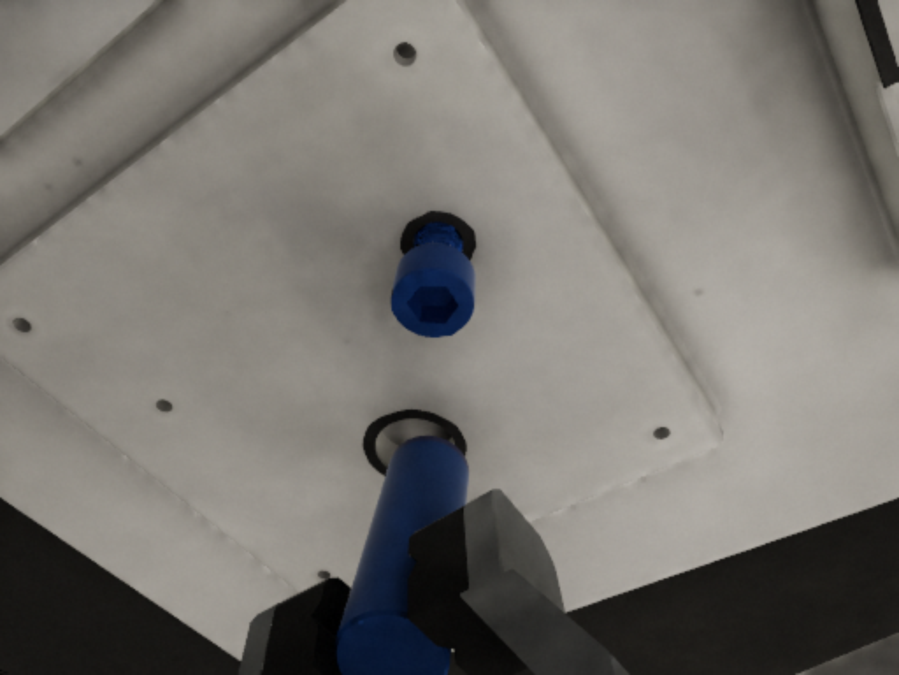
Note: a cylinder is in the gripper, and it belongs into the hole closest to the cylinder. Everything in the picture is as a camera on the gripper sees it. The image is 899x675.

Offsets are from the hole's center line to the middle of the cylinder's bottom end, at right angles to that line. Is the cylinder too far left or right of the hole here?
right

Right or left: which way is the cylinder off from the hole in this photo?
It's off to the right.

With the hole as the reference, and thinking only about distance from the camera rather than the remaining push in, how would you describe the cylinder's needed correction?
Further from the camera

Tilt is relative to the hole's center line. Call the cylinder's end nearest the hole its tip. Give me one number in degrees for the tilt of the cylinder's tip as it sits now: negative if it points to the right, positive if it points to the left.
-4°

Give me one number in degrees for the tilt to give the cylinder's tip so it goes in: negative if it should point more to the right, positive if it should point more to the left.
+4°

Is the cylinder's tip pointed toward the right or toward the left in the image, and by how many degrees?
Toward the right, 4°

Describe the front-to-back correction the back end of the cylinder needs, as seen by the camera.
Leaning away from the camera

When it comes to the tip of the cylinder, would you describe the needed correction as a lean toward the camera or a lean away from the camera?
Toward
